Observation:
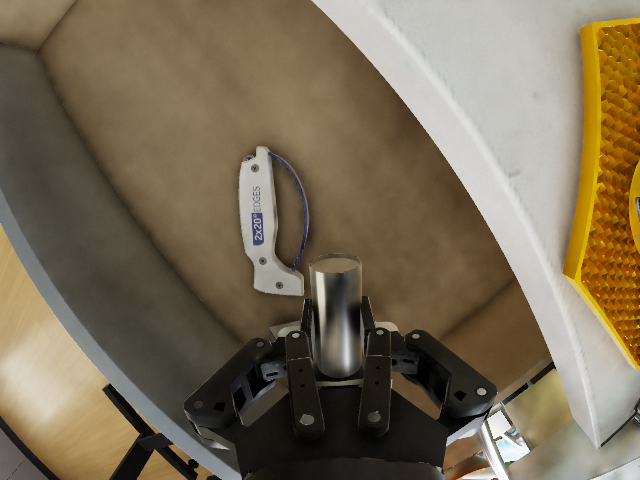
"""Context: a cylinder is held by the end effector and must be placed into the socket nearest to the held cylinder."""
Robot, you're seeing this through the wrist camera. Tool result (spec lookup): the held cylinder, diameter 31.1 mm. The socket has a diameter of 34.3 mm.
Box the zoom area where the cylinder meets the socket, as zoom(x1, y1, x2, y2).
zoom(250, 230, 440, 420)
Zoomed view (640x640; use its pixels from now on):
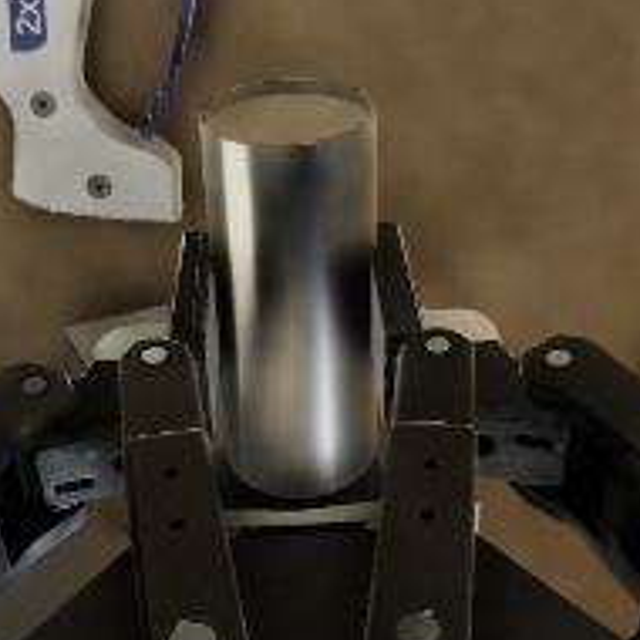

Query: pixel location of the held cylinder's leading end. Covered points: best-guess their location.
(301, 448)

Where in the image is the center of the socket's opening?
(290, 478)

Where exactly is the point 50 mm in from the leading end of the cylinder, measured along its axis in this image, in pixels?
(293, 245)

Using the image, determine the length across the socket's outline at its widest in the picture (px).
162 px

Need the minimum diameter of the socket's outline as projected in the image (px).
94 px

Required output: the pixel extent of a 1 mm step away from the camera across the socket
2.8

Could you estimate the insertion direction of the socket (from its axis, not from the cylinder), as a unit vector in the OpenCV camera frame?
[0.06, 0.97, 0.22]

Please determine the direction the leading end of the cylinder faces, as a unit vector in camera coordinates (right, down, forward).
[0.06, 0.95, 0.31]

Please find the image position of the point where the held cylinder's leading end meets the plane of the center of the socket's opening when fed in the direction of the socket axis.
(302, 472)

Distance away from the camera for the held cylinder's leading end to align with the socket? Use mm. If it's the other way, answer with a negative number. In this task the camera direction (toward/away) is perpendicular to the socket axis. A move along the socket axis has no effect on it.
-1.8

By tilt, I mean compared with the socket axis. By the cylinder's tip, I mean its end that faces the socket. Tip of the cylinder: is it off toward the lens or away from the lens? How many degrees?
Away from the lens, 5°
